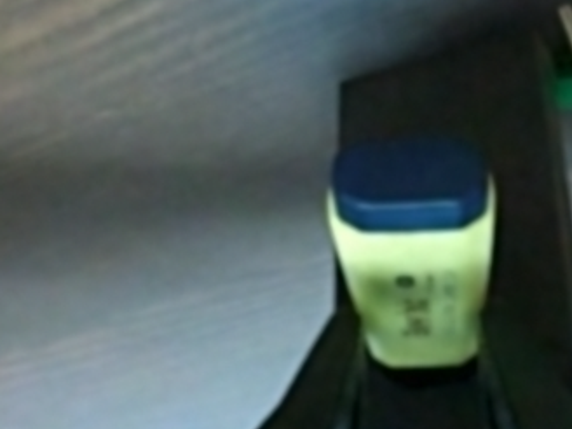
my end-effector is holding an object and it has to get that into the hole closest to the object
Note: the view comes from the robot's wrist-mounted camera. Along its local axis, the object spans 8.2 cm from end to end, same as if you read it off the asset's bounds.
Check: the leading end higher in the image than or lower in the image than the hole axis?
Higher

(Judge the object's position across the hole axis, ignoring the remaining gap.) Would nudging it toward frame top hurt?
Yes
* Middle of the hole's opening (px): (432, 349)
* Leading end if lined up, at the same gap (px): (411, 341)

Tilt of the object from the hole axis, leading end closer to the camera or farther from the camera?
Farther

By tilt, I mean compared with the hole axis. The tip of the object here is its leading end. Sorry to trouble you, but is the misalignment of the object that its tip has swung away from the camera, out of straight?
Yes
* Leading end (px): (424, 334)
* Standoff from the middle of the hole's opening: 10.8 mm
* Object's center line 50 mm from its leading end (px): (417, 256)

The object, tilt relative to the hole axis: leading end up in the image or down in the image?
Down

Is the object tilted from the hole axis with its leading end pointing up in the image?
No
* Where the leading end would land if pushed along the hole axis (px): (445, 342)
